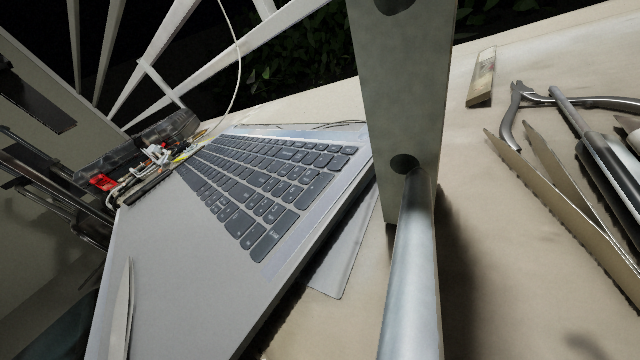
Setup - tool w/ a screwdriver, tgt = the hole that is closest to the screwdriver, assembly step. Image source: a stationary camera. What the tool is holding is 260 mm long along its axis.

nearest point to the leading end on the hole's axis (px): x=403, y=166
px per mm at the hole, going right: 2.8
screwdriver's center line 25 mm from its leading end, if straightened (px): x=405, y=225
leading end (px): x=418, y=169
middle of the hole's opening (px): x=404, y=165
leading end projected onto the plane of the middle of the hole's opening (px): x=418, y=167
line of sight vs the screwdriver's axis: 23°

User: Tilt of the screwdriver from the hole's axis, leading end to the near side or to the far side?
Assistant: far side

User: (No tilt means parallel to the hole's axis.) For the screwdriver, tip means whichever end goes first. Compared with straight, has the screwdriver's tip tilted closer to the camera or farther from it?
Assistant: Farther from the camera.
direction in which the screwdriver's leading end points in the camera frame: [0.42, -0.44, 0.79]
